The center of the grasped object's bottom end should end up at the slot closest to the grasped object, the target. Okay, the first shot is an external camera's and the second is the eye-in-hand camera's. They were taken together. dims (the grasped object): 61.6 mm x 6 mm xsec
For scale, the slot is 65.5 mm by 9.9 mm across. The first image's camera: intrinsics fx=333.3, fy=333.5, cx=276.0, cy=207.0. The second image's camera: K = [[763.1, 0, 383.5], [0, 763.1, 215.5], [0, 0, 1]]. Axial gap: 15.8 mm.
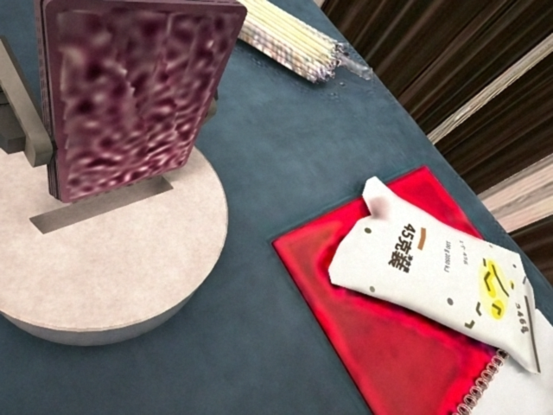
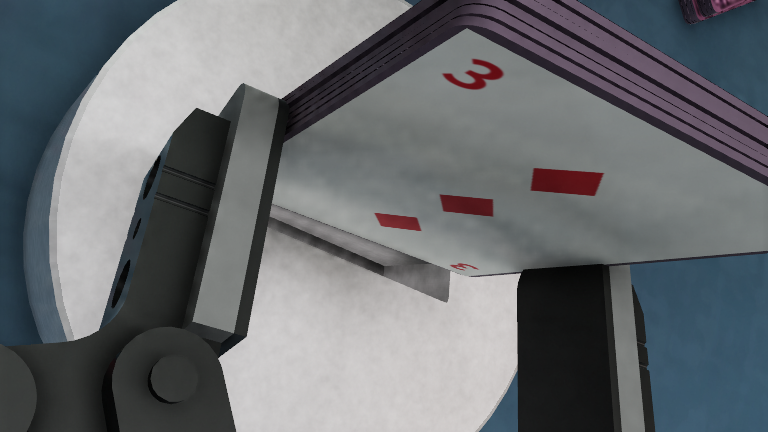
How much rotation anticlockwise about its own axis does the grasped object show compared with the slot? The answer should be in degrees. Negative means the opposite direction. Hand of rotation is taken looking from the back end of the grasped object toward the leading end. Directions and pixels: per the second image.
2
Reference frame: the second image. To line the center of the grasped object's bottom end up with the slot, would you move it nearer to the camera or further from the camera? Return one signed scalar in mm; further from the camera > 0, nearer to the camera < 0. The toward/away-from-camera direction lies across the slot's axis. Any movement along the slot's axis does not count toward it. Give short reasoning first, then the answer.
The second image: leading end at (349, 218), slot at (341, 235)
The first image: leading end at (124, 180), slot at (109, 201)
Let g be the gap along the axis, d the offset away from the second image's camera, and s the offset downward in the second image
s ≈ -3.4 mm
In the second image it looks 2.0 mm out along the axis: 0.47 g + 0.88 d + 0.02 s = 2.0
In the first image it looks 9.9 mm out along the axis: 0.48 g - 0.7 d + 0.54 s = 9.9
Solving: g = 15.7 mm, d = -6.0 mm
Answer: 6.0
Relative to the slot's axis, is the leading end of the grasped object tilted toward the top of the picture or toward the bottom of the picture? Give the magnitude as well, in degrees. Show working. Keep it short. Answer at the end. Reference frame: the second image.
Leading end at (349, 218)
50 mm back along its center line: (488, 181)
If it were straight, that would be at (508, 192)
The difference has a component of 13.1 px toward the top of the picture
At about 6.74 px/mm, that's 13.1 / 6.74 = 1.9 mm
Its back end leans asin(1.9 / 50) = 2° that way, so its leading end points toward the bottom of the picture
Answer: 2 deg down
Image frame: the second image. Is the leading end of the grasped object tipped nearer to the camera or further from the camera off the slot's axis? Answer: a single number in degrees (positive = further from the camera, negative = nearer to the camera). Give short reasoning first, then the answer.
Leading end at (349, 218)
50 mm back along its center line: (488, 181)
If it were straight, that would be at (508, 192)
The difference has a component of 17.5 px nearer to the camera
At about 5.21 px/mm, that's 17.5 / 5.21 = 3.4 mm
Its back end leans asin(3.4 / 50) = 4° that way, so its leading end points further from the camera
Answer: 4
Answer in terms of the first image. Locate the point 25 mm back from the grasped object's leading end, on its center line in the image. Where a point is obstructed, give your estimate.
(130, 148)
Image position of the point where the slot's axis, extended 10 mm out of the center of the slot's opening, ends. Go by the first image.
(109, 191)
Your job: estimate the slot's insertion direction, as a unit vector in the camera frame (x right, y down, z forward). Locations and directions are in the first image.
[-0.40, 0.46, 0.79]
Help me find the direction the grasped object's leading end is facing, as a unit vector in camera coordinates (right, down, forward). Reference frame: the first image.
[-0.45, 0.49, 0.75]
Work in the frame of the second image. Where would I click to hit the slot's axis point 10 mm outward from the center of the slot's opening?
(363, 232)
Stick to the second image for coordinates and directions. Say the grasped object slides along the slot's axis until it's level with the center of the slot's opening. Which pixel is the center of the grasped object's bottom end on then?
(315, 224)
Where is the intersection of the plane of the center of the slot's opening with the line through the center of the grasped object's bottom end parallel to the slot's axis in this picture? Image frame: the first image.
(123, 197)
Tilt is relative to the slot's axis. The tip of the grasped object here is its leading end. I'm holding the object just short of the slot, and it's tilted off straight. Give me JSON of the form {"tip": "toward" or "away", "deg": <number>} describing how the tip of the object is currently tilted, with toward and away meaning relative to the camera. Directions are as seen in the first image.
{"tip": "toward", "deg": 2}
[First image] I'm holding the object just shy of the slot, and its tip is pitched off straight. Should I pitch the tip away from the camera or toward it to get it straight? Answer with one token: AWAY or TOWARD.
AWAY
